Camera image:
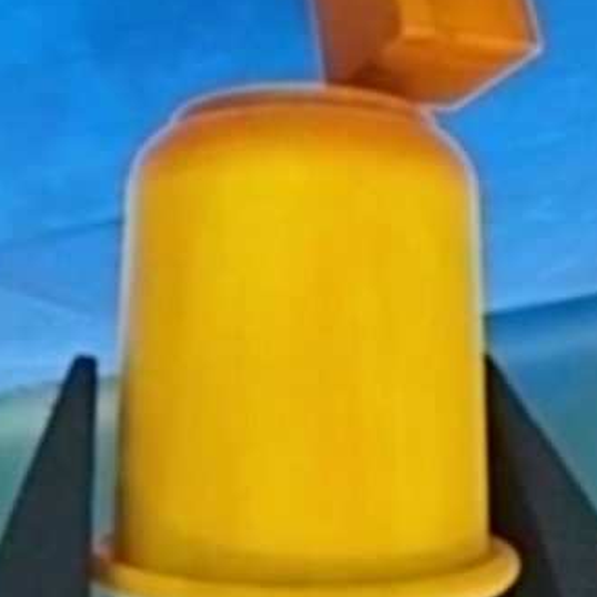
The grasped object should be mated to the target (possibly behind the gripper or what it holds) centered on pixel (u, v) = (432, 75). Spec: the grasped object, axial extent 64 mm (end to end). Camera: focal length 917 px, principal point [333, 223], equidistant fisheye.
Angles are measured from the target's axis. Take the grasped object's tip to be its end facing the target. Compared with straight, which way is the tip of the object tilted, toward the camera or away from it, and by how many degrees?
Toward the camera, 3.1°

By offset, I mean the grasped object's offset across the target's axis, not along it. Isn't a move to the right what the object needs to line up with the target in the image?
Yes

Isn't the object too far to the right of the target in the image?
No

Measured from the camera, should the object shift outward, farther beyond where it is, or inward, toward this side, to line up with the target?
Outward

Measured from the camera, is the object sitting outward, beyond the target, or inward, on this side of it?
Inward

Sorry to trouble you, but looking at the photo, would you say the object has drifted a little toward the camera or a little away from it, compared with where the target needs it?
toward

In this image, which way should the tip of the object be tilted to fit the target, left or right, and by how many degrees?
Left, 9.0 degrees

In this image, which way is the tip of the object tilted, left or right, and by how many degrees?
Right, 9.0 degrees
